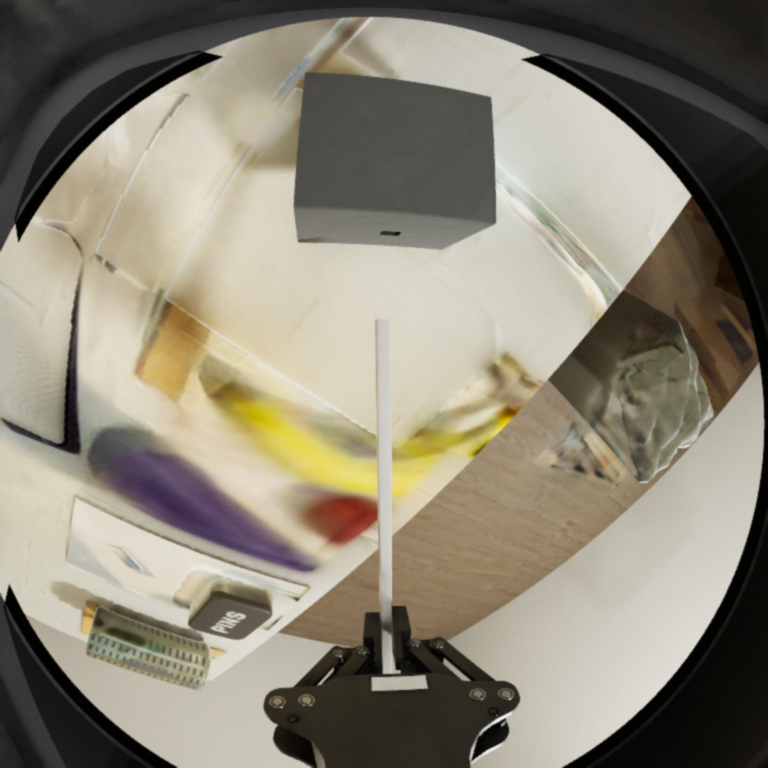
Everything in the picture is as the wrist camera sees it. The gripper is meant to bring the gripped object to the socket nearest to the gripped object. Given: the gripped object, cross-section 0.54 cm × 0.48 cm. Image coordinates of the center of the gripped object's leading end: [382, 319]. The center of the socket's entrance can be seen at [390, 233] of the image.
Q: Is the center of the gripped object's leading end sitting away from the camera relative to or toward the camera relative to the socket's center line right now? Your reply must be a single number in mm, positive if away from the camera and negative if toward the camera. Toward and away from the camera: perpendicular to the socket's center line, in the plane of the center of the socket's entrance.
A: -7

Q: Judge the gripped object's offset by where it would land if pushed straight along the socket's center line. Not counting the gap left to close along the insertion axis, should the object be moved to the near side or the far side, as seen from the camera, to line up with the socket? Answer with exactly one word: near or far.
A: far

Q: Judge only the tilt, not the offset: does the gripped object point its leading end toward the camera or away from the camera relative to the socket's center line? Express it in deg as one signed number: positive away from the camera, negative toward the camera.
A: 0

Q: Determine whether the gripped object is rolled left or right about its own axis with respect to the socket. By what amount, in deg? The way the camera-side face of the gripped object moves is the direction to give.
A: Unclear from this view: somewhere between 24° left and 8° right. A closer look or another angle would help.

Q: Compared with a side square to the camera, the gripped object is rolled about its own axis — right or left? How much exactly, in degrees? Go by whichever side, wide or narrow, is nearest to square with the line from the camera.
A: Can't tell exactly from this view: somewhere between 9° left and 24° right. I'd look again from closer, or from another side.

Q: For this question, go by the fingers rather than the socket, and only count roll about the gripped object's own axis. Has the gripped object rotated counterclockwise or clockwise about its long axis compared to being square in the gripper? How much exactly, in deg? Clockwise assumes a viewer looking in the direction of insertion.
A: Unclear from this view: probably between 27° clockwise and 5° counterclockwise. I'd look again from closer, or from another side.

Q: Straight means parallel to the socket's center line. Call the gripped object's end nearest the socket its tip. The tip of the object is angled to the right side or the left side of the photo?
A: It is angled to the left side.

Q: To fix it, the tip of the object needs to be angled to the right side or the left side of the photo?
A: It needs to be angled to the right side.

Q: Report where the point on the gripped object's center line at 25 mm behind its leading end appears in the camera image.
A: [383, 385]

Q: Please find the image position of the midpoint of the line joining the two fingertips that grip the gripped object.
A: [385, 616]

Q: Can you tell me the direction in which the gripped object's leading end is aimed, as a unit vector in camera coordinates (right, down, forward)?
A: [-0.01, -0.99, -0.16]

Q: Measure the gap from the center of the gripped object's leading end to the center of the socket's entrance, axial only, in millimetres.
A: 34
